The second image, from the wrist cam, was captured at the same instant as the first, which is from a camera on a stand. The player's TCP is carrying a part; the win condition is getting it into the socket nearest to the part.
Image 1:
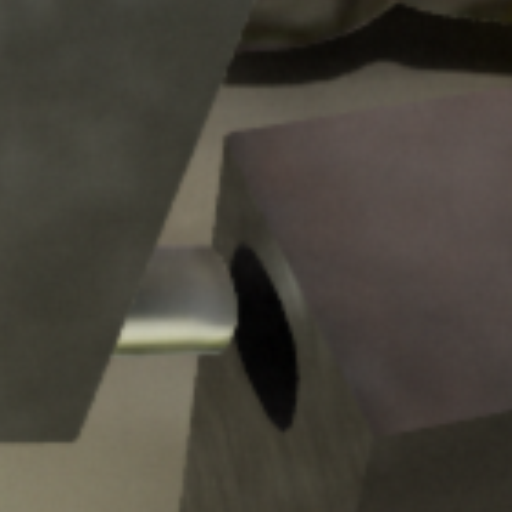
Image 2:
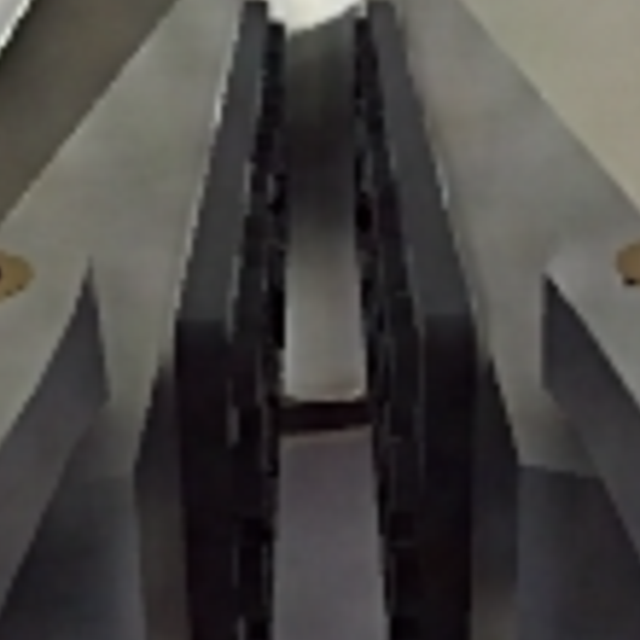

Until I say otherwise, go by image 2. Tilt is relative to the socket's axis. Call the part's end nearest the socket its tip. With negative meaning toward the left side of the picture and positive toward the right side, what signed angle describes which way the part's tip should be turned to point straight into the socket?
+3°
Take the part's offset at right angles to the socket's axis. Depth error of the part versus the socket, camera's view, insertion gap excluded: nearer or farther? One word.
nearer
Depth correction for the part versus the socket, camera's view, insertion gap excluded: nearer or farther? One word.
farther
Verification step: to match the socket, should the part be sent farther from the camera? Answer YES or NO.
YES
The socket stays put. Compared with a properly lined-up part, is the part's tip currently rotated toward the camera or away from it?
The tip is rotated 8° away from the camera.
